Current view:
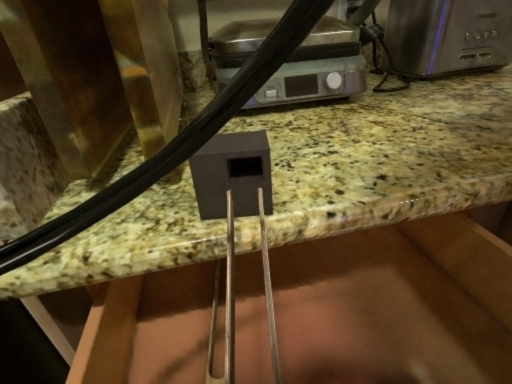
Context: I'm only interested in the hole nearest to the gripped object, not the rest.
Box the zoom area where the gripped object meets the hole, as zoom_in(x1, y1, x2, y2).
zoom_in(160, 150, 350, 340)
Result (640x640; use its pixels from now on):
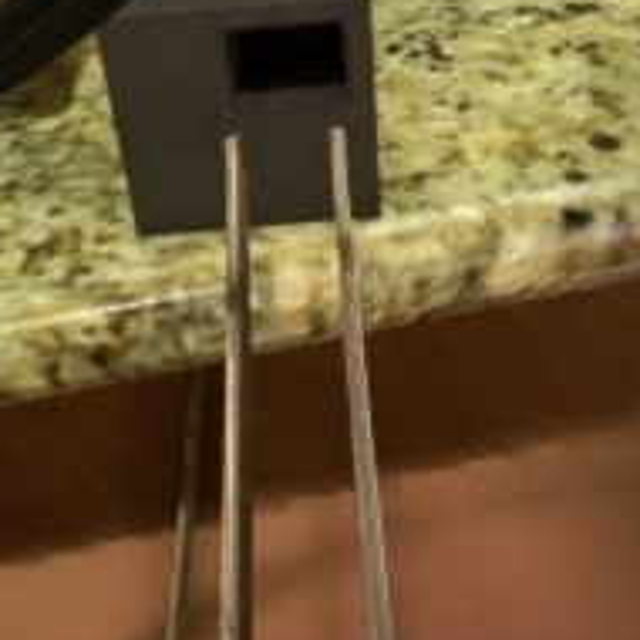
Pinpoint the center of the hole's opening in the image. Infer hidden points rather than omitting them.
(287, 67)
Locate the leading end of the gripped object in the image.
(287, 157)
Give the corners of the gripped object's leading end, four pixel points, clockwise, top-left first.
(225, 132), (342, 123), (346, 180), (235, 189)
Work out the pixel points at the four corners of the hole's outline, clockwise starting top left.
(223, 31), (344, 20), (349, 102), (234, 112)
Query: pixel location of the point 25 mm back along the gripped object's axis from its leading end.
(291, 247)
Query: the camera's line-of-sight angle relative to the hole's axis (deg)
26
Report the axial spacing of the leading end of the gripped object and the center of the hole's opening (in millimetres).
31
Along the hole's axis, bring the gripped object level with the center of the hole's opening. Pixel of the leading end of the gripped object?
(285, 91)
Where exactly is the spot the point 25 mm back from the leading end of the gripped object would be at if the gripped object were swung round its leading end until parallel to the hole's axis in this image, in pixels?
(290, 224)
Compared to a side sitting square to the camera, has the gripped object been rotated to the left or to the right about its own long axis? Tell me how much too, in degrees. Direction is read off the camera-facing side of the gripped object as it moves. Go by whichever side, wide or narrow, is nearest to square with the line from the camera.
3° left
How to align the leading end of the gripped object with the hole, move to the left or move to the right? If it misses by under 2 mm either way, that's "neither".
neither
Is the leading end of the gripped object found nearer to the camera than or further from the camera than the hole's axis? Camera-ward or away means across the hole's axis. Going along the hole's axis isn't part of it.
further
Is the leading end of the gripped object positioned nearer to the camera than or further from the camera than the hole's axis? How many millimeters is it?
6 mm further
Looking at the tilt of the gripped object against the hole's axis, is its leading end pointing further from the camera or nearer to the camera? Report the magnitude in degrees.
14° nearer
